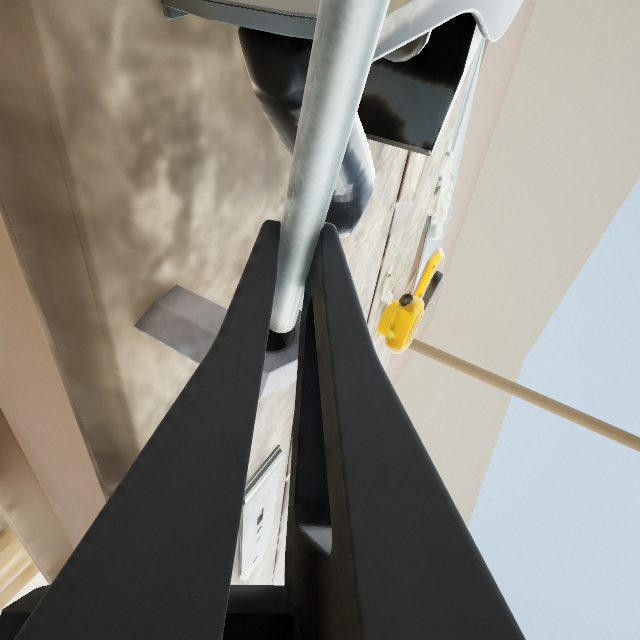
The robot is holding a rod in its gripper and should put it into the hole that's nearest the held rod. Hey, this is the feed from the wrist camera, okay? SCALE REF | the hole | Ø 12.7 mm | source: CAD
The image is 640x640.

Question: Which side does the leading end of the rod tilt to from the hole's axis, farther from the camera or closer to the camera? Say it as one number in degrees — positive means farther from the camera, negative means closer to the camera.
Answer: -3

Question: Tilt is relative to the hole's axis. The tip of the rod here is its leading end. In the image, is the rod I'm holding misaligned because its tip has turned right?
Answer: Yes

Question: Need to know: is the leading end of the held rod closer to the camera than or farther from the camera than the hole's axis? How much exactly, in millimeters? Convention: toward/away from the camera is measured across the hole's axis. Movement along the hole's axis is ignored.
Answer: 1.8 mm farther

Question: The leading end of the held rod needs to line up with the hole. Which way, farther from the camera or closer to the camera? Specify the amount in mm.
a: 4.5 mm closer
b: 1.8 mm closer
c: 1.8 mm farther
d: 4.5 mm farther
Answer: b
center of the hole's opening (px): (270, 330)
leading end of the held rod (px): (280, 321)
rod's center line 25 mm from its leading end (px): (293, 264)
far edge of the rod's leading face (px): (283, 309)
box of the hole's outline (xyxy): [248, 311, 292, 351]
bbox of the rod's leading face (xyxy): [265, 308, 294, 334]
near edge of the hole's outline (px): (264, 350)
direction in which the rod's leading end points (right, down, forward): [-0.20, 0.52, 0.83]

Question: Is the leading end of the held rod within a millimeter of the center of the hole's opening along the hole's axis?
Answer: no
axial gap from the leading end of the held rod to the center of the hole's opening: 3.5 mm
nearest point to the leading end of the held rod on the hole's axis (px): (272, 325)
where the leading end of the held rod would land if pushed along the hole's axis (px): (278, 327)
